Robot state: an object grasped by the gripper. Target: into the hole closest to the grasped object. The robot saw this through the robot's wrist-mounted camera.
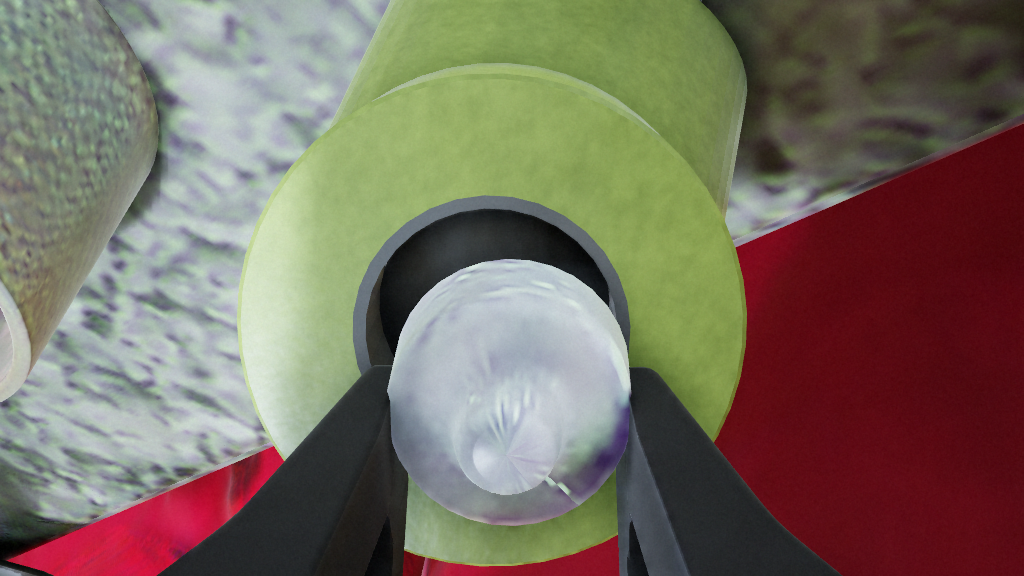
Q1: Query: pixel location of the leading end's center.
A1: x=512, y=367
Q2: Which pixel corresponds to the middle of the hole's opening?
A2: x=491, y=333
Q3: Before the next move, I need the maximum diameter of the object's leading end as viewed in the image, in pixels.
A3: 232
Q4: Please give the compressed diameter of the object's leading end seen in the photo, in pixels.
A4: 217
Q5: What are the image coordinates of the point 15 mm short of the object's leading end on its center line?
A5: x=508, y=426
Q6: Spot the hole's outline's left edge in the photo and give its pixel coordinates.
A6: x=365, y=323
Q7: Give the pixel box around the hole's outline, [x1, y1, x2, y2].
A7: [365, 208, 617, 451]
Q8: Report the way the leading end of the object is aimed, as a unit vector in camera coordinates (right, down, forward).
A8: [0.02, -0.28, 0.96]
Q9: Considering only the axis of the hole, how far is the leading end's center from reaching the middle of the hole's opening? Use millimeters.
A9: 12.3 mm
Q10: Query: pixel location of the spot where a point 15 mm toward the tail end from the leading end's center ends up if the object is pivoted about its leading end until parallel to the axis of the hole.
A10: x=509, y=417
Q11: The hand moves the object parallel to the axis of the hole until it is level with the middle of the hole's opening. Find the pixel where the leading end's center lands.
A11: x=513, y=334
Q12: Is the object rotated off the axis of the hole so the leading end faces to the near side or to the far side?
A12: Near side
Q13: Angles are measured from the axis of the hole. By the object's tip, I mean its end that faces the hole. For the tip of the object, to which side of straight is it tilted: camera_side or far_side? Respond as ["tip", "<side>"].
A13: ["tip", "camera_side"]
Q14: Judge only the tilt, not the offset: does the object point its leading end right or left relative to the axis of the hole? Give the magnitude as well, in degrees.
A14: 0 degrees
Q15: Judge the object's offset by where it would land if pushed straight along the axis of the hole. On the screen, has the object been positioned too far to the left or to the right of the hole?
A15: It has been positioned too far to the right.
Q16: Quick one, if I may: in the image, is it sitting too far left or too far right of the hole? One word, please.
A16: right
